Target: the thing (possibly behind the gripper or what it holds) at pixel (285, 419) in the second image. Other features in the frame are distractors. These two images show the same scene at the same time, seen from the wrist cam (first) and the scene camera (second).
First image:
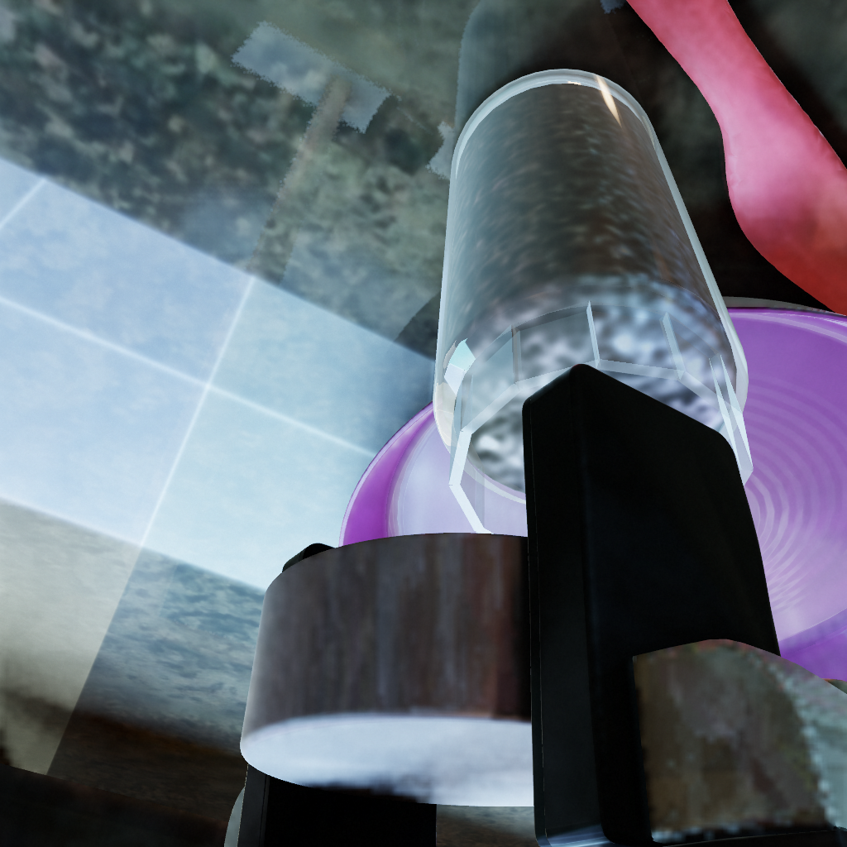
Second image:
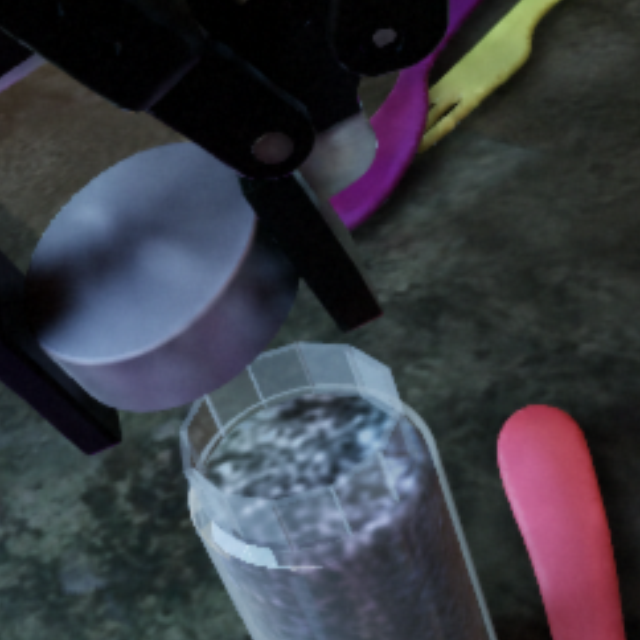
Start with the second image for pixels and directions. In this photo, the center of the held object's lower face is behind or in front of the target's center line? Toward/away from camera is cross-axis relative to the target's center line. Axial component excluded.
Behind
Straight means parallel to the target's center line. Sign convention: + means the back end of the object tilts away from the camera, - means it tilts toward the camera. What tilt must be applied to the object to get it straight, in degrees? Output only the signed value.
+8
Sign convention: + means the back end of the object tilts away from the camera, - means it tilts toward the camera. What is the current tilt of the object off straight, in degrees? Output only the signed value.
-8
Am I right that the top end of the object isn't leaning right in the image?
Yes
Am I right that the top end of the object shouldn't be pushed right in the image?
No
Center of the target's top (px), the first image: (596, 477)
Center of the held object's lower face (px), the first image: (468, 620)
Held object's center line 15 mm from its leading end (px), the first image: (466, 773)
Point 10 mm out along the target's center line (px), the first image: (605, 540)
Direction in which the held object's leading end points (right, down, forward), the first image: [0.04, -0.83, 0.55]
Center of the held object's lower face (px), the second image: (179, 300)
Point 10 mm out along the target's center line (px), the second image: (268, 377)
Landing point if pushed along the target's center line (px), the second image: (219, 389)
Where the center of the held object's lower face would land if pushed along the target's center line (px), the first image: (471, 475)
